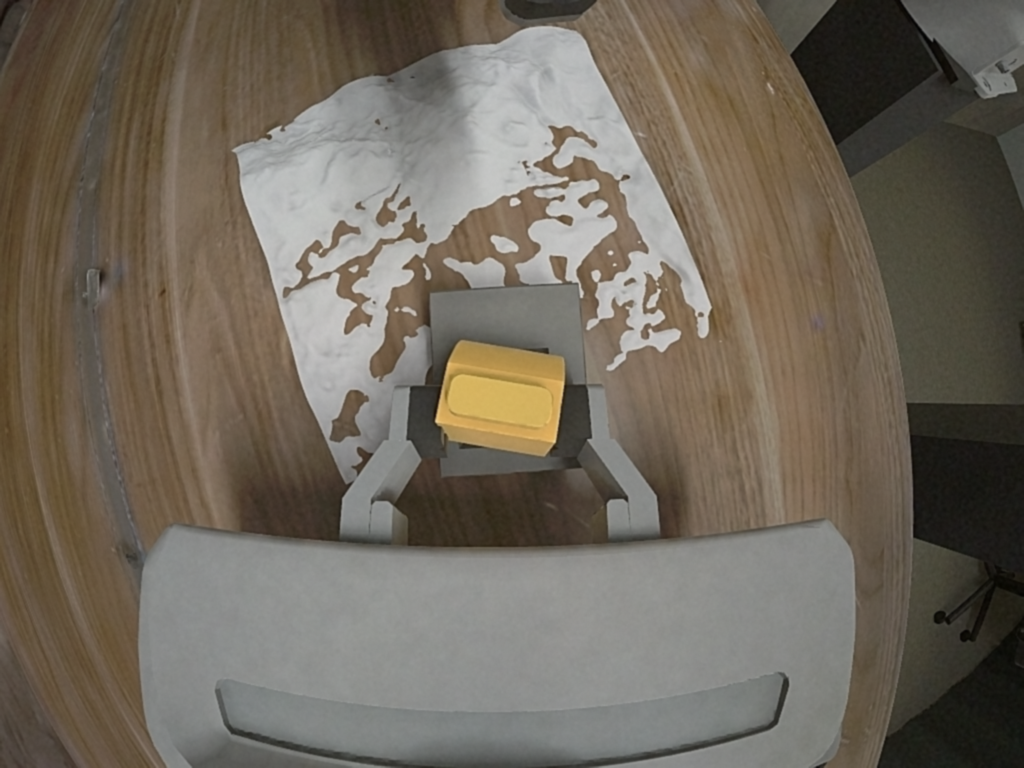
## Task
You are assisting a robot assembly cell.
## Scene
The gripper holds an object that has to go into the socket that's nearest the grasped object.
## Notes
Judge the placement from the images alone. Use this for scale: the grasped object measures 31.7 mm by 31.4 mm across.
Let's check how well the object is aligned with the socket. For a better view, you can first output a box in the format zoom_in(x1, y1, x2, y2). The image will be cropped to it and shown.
zoom_in(400, 310, 570, 480)
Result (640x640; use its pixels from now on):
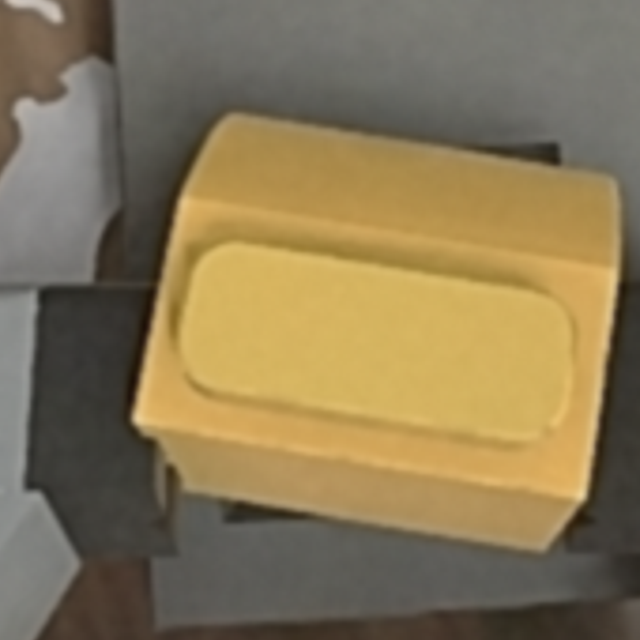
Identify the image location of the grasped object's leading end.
(390, 344)
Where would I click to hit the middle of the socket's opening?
(390, 333)
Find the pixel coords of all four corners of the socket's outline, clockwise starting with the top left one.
(197, 165), (559, 141), (582, 499), (221, 524)
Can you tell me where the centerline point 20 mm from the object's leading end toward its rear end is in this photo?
(394, 279)
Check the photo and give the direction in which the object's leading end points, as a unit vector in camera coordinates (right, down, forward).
[-0.03, 0.28, 0.96]
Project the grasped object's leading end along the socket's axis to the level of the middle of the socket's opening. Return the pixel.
(390, 342)
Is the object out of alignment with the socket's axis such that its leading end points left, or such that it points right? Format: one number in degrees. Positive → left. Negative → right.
0
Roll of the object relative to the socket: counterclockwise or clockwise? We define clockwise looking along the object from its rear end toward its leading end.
clockwise
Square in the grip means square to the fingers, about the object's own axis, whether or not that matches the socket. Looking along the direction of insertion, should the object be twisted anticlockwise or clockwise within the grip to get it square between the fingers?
anticlockwise
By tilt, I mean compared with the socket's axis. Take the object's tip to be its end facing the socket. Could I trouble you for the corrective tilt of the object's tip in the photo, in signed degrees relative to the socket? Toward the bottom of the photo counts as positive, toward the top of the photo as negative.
-15°
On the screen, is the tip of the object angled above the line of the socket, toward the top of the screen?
No
